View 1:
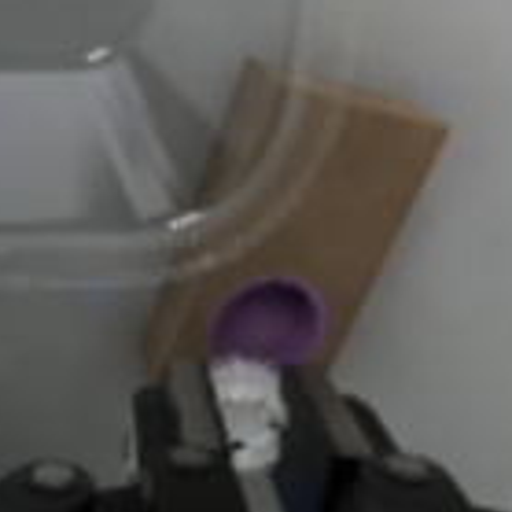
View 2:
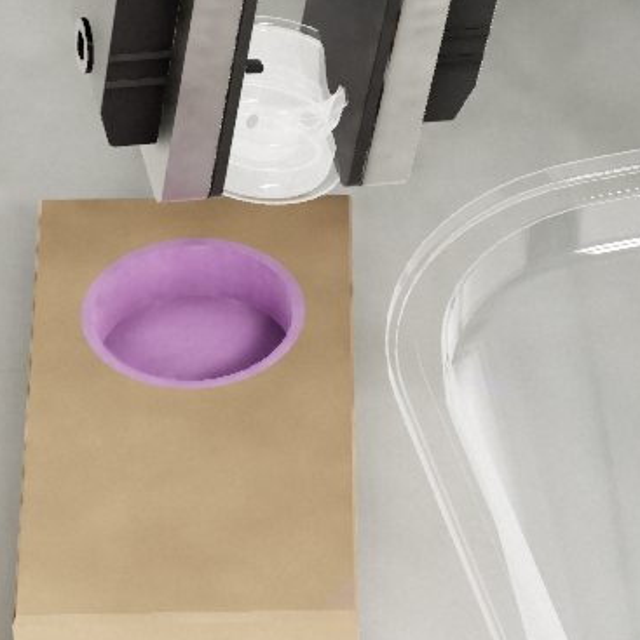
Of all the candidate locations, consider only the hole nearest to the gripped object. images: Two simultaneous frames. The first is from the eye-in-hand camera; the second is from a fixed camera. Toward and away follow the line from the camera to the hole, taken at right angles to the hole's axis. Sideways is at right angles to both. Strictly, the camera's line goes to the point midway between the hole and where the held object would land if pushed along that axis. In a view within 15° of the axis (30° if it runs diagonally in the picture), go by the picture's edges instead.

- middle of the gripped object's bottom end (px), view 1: (239, 396)
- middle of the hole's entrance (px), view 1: (264, 330)
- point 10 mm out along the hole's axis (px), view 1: (280, 356)
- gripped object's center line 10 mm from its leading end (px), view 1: (241, 429)
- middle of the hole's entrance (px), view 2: (193, 312)
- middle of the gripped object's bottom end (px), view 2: (255, 156)
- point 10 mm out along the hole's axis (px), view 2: (189, 241)
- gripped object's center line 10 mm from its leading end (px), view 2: (271, 78)
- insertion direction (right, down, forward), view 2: [0.01, 0.75, 0.66]
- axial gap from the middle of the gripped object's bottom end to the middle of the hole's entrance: 15.6 mm
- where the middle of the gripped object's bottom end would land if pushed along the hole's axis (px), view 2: (259, 267)
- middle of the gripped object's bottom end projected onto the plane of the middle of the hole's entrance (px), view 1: (218, 354)
